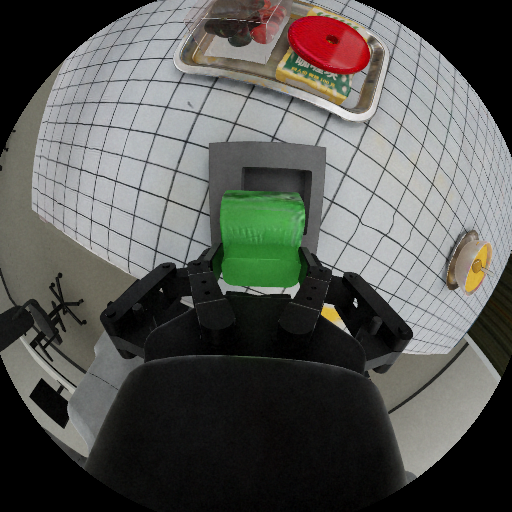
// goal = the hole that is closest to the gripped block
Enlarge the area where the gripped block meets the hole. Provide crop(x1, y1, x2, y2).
crop(150, 120, 330, 300)
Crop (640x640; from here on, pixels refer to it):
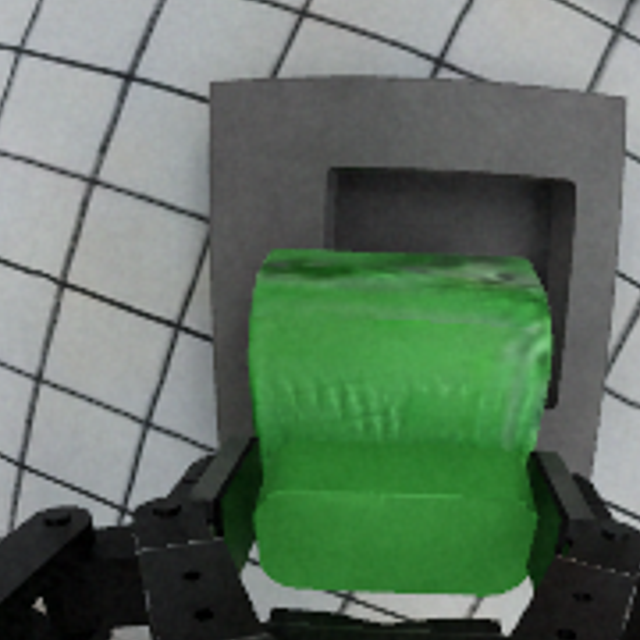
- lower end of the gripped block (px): [394, 364]
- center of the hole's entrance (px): [448, 291]
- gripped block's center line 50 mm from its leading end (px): [390, 475]
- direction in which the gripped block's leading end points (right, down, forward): [0.04, -0.60, 0.80]

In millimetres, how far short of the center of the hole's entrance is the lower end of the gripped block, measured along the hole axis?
Hard to tell when looking along the axis: about 9 to 29 mm. A look from the side would settle it.
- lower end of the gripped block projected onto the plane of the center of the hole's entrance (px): [394, 354]
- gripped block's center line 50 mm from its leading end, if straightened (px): [392, 423]
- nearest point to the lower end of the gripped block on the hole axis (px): [451, 297]

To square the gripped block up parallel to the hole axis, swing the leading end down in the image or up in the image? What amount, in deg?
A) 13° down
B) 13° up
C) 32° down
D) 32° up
A

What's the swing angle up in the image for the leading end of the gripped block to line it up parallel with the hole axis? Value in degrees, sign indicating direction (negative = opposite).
-13

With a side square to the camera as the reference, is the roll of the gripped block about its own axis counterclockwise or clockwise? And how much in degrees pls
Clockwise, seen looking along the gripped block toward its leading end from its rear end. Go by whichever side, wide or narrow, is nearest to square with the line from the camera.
0°

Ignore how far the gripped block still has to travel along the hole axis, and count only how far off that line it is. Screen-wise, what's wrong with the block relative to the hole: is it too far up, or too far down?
It's too far down on the screen.

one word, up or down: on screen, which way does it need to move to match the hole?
up

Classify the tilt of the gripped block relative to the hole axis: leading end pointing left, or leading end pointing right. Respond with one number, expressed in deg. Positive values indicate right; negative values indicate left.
0

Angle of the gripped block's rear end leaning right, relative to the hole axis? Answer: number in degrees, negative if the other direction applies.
0

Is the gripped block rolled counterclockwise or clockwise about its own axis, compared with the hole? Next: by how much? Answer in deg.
0°

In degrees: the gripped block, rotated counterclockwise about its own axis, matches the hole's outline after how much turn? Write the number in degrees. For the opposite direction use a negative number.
0
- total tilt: 13°
